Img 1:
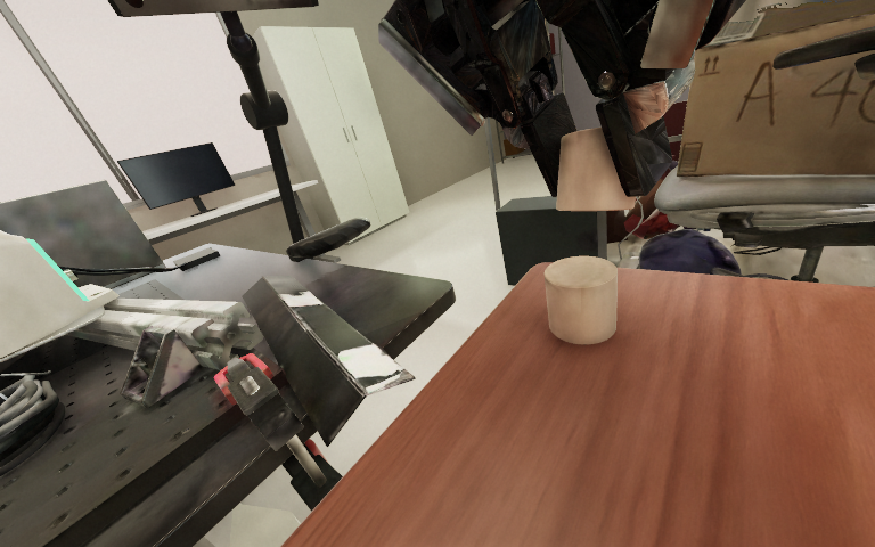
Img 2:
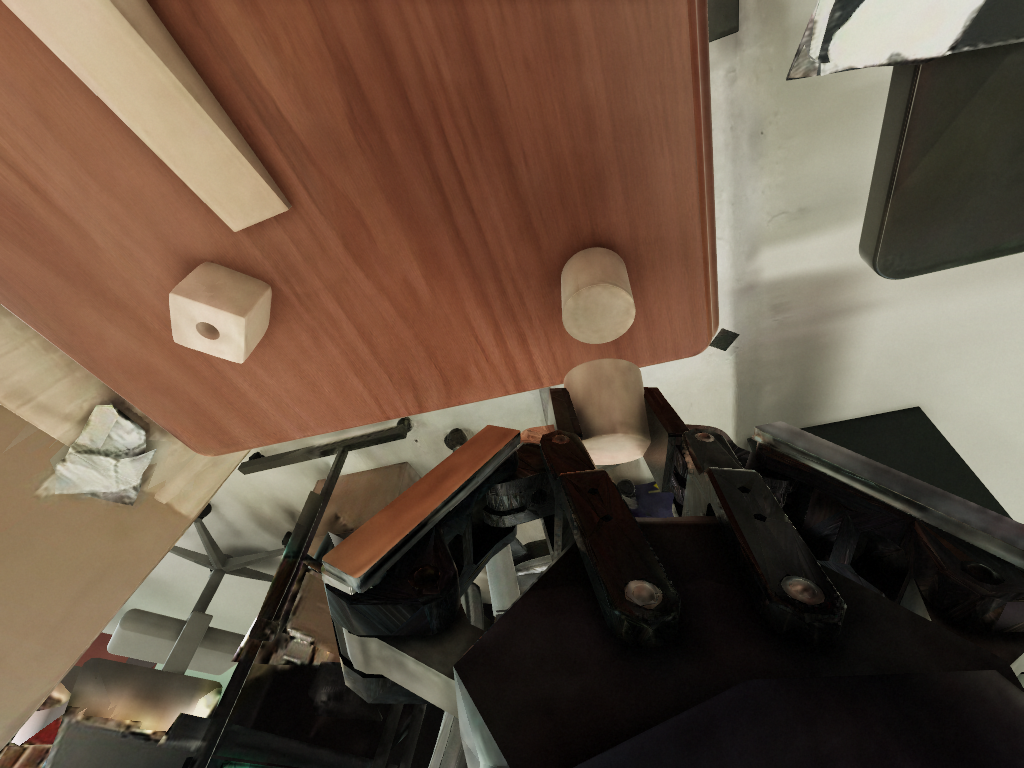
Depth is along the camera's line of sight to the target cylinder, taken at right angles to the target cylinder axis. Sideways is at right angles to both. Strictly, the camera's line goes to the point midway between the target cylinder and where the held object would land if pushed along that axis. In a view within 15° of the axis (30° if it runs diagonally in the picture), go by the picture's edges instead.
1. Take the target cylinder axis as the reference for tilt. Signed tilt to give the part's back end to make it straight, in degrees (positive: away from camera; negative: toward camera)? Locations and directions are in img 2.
-17°
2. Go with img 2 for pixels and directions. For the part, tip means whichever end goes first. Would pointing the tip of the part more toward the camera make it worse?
Yes
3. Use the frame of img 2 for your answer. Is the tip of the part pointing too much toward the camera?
Yes
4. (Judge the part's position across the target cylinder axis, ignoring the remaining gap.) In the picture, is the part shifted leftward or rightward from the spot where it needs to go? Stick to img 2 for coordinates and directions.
It's shifted leftward.
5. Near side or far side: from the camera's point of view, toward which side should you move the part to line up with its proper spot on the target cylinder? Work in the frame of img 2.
Near side
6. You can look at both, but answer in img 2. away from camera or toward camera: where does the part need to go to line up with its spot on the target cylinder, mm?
toward camera, 12.1 mm
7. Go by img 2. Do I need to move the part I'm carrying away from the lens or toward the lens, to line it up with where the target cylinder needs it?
I need to move it toward the lens.
